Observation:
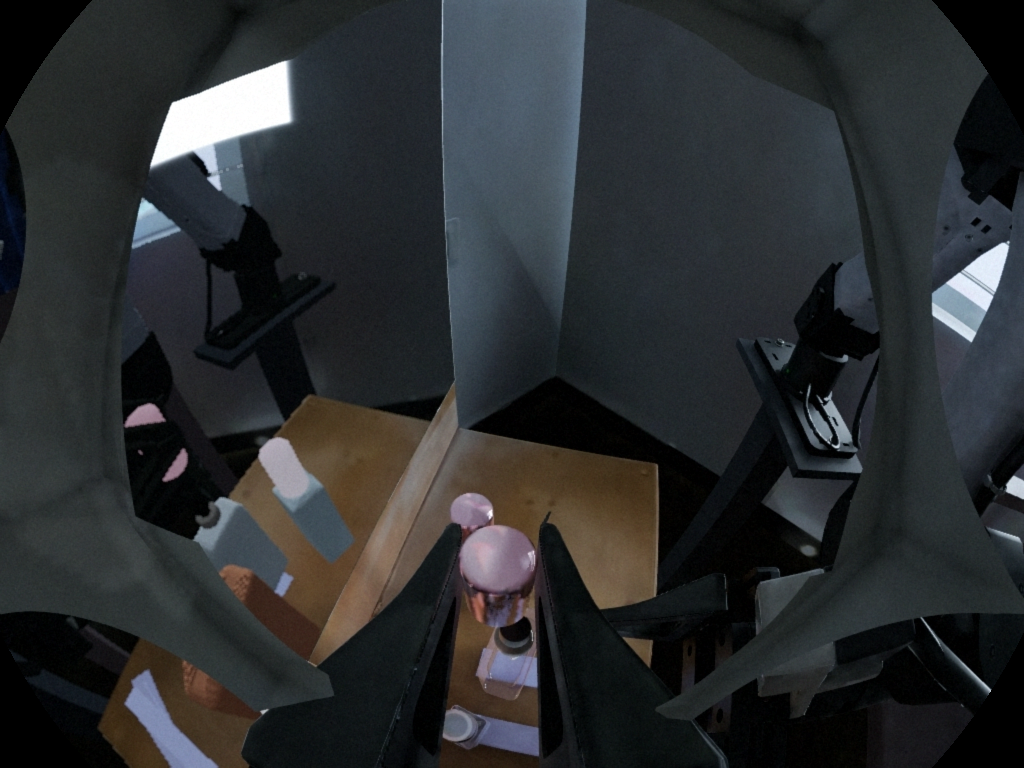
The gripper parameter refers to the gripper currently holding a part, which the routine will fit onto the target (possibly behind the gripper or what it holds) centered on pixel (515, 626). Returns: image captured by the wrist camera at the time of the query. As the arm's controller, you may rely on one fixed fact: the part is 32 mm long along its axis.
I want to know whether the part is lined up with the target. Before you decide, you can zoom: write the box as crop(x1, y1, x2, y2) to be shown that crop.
crop(410, 540, 550, 680)
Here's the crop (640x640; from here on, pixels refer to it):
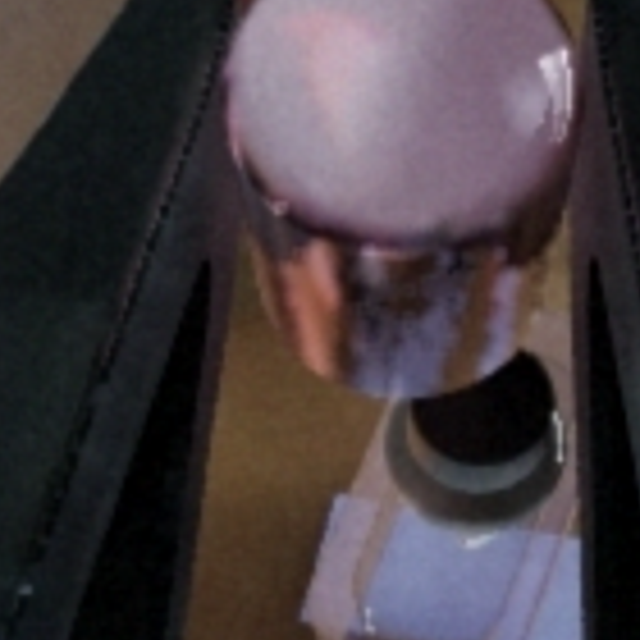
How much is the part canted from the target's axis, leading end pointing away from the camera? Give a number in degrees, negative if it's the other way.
0
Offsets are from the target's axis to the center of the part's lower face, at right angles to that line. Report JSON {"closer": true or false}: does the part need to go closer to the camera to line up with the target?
{"closer": true}
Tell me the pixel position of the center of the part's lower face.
[403, 266]
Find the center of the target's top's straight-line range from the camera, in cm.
14.7 cm
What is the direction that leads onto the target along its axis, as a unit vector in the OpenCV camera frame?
[-0.03, 0.78, 0.63]
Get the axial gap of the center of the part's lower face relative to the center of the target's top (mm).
26.2 mm
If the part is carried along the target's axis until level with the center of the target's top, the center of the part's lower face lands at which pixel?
[404, 373]
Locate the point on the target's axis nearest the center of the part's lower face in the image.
[496, 294]
